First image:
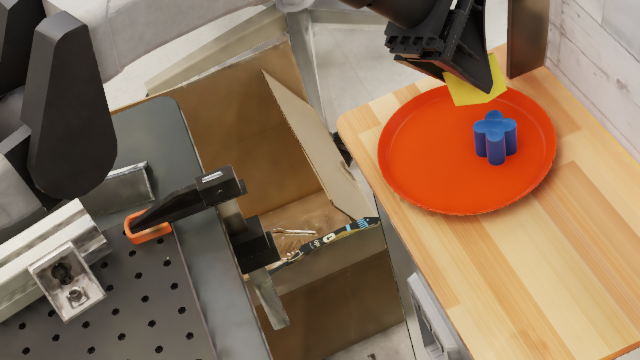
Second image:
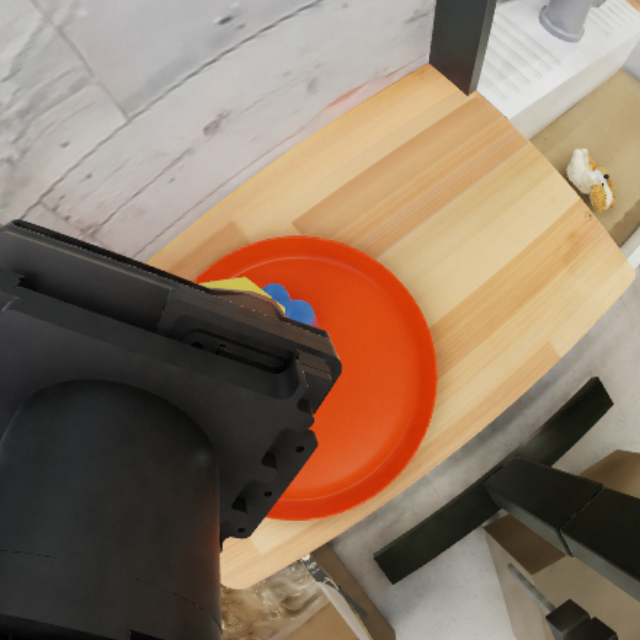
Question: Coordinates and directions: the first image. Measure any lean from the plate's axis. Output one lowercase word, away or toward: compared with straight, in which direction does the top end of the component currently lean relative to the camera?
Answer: away
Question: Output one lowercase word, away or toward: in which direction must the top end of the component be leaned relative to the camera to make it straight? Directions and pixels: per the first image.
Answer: toward
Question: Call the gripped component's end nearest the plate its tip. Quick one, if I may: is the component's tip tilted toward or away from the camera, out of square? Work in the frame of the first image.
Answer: Toward
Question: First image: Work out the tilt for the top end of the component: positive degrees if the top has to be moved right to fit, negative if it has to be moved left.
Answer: +14°
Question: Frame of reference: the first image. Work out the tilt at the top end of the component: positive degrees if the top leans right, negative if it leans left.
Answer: -14°
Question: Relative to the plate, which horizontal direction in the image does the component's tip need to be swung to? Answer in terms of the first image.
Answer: Left
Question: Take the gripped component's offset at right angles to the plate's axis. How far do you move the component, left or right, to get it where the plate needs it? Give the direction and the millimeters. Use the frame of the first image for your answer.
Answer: 21.1 mm left
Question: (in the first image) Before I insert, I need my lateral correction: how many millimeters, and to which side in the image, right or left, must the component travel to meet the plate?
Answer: 21.1 mm, left
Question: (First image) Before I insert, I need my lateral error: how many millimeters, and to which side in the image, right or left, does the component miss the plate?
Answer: 21.1 mm, right
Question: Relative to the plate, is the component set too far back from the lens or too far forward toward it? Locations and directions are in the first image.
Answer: Too far back from the lens, 2.3 mm.
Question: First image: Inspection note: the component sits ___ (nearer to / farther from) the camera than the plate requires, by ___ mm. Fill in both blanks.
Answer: Farther from, 2.3 mm
